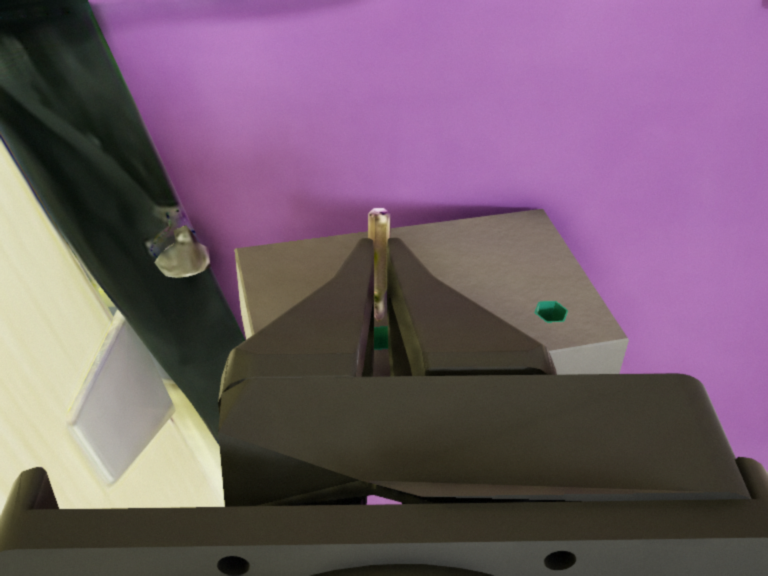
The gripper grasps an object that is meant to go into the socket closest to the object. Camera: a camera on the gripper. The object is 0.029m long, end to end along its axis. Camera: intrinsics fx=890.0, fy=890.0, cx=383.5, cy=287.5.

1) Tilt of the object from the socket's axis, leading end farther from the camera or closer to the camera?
Closer
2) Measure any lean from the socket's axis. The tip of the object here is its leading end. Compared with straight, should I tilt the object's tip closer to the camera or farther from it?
Farther from the camera.
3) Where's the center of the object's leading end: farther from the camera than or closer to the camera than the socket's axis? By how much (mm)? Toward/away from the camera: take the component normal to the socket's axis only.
Farther, 2 mm
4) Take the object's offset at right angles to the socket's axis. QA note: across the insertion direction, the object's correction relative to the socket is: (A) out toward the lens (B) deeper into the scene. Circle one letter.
A
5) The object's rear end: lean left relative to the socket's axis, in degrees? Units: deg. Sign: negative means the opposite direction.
1
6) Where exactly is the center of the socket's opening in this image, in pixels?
(380, 337)
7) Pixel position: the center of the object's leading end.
(379, 320)
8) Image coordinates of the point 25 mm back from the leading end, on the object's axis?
(379, 229)
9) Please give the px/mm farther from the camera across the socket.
2.9
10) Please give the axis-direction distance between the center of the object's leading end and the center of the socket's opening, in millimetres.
4 mm
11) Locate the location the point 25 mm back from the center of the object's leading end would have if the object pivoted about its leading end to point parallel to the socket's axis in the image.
(381, 237)
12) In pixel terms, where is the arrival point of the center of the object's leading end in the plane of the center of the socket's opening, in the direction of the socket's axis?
(378, 331)
